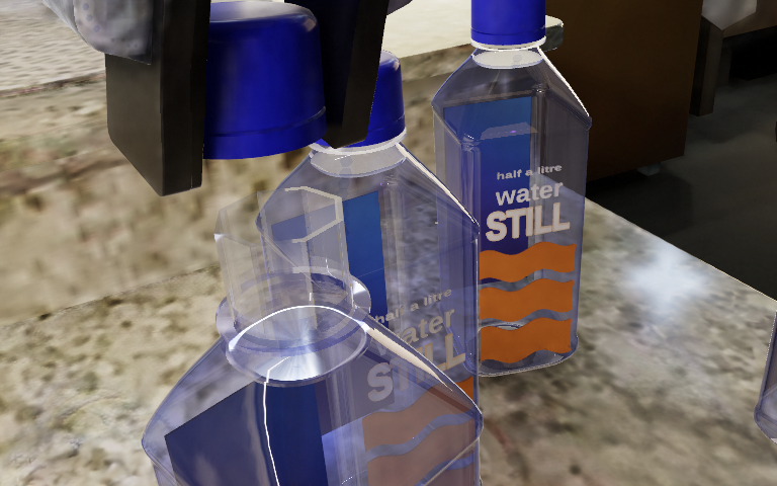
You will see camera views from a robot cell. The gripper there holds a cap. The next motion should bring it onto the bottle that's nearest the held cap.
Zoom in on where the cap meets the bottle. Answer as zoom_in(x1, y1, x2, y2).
zoom_in(50, 0, 480, 430)
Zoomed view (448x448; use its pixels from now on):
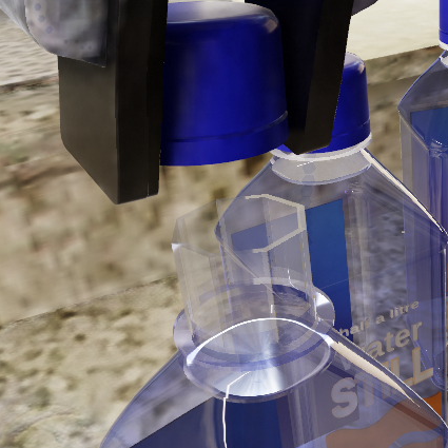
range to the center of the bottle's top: 15.3 cm
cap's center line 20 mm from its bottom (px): x=189, y=25
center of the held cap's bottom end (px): x=201, y=138
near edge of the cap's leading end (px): x=204, y=165
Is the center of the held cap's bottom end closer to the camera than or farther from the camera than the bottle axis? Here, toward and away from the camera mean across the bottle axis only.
farther
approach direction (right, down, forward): [0.07, 0.88, 0.48]
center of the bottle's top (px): x=240, y=223
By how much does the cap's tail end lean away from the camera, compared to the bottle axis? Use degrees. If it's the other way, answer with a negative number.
4
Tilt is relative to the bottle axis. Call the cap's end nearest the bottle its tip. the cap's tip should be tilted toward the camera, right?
no
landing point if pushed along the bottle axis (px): x=214, y=215
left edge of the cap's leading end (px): x=111, y=145
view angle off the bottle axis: 64°
